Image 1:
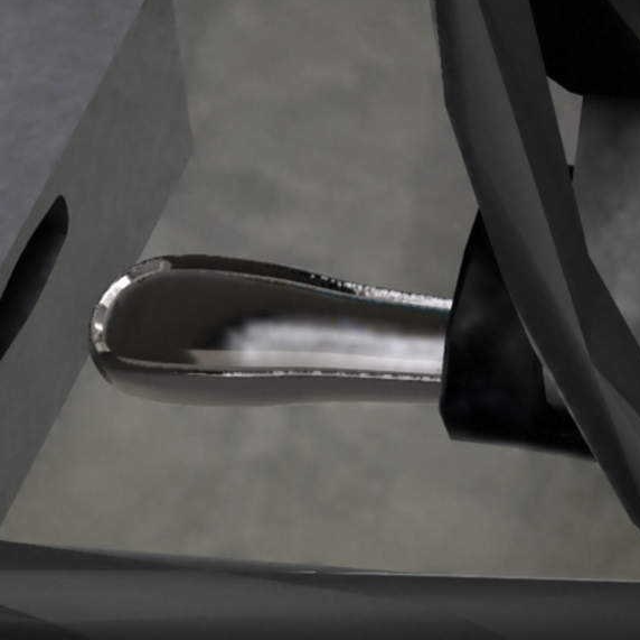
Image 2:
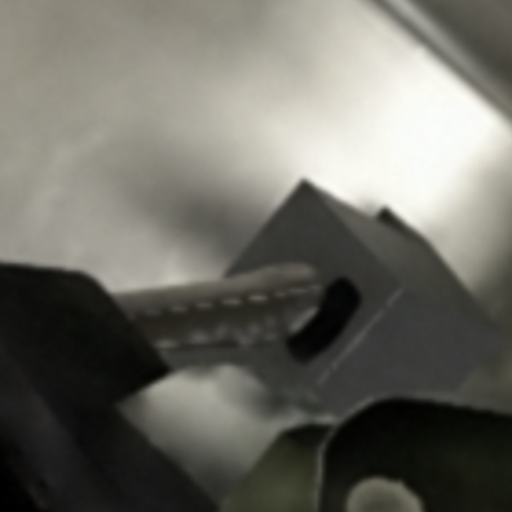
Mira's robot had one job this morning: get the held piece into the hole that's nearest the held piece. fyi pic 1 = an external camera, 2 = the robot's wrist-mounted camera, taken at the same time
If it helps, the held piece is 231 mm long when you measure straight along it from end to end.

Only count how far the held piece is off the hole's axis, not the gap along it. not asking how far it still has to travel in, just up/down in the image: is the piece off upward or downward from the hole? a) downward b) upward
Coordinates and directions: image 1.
a
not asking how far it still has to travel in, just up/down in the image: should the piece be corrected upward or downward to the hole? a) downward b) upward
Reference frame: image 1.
b
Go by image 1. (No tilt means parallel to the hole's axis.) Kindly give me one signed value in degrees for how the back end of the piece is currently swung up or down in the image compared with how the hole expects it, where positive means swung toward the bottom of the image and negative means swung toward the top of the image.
-10°
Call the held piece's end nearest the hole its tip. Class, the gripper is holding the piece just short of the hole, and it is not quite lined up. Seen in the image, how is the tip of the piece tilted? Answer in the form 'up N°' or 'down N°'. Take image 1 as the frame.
down 10°
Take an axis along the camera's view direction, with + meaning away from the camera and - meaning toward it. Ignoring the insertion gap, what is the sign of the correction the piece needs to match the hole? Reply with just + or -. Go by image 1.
+
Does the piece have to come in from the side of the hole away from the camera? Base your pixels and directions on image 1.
No
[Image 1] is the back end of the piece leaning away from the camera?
no
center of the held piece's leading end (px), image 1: (103, 321)
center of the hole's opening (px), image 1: (28, 279)
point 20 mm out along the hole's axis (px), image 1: (167, 324)
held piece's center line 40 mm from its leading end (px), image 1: (361, 344)
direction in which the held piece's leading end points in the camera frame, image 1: [-0.81, -0.07, 0.58]
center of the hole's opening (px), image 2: (322, 320)
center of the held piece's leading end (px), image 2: (302, 303)
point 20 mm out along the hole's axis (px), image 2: (272, 302)
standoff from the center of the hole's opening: 12.2 mm
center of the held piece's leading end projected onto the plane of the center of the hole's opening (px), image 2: (331, 314)
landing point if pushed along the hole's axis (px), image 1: (18, 293)
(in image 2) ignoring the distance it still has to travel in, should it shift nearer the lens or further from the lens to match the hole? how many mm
further from the lens, 1.8 mm
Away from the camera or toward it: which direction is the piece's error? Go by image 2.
Toward the camera.
